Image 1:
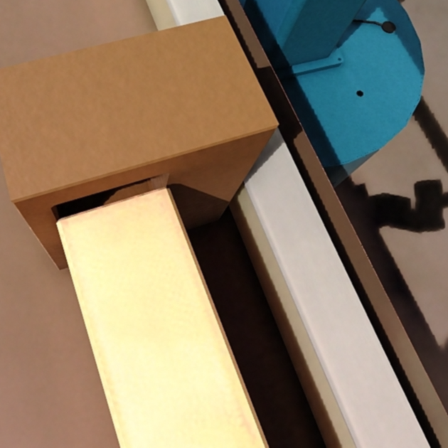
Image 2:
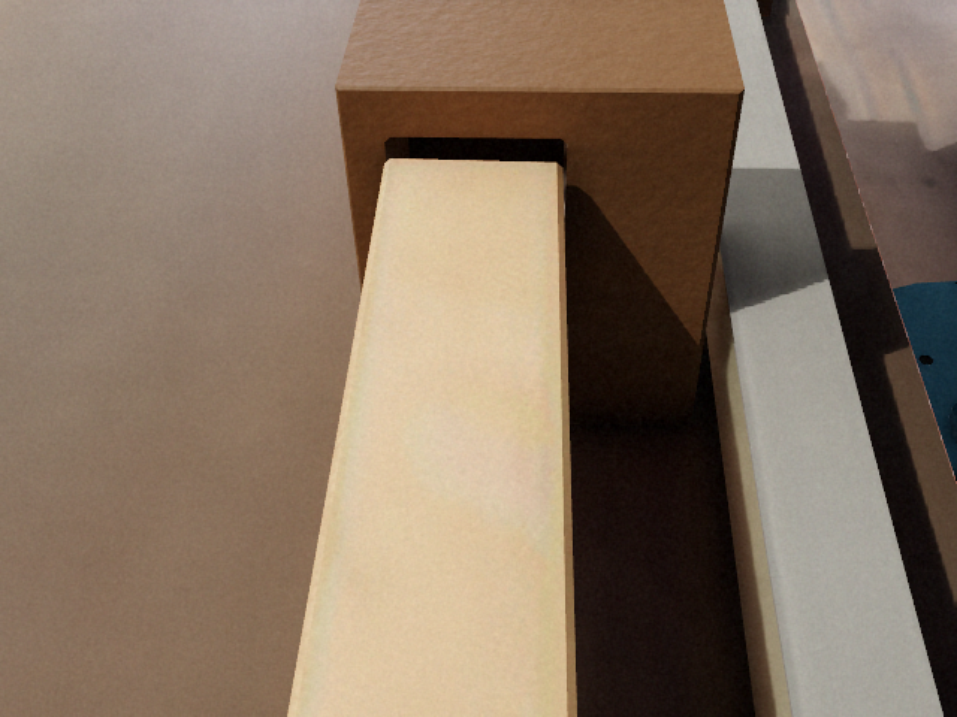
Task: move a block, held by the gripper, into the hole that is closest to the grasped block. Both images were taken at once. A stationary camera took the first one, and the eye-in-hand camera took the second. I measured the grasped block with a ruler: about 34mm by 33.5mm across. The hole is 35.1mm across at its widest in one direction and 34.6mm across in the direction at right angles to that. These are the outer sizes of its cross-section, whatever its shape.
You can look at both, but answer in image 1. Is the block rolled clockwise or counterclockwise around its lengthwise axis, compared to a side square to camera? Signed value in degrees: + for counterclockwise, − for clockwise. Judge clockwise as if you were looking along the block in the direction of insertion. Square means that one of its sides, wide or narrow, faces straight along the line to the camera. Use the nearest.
-5
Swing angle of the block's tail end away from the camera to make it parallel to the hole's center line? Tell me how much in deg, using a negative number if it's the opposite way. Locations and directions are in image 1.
-1
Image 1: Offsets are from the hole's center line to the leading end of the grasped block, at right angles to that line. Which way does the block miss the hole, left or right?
left
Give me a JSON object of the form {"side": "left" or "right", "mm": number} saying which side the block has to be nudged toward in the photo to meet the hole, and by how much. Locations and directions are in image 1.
{"side": "right", "mm": 0.8}
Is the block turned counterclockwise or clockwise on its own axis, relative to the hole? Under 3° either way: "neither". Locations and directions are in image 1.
neither
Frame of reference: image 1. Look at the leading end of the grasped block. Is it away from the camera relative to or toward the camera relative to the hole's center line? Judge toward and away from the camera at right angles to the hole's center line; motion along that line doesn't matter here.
away
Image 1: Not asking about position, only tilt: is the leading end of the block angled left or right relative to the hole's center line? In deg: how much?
1° left
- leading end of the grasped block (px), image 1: [113, 218]
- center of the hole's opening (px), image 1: [112, 208]
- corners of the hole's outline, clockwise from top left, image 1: [50, 206], [169, 171], [160, 210], [65, 239]
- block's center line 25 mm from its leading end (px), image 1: [138, 295]
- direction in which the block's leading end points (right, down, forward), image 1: [-0.33, -0.88, 0.33]
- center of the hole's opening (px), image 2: [477, 213]
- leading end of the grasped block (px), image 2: [473, 230]
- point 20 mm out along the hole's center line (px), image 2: [471, 277]
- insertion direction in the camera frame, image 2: [0.05, -0.69, 0.72]
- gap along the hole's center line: 2.6 mm
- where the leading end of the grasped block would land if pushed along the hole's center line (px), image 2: [474, 222]
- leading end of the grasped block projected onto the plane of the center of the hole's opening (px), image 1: [110, 211]
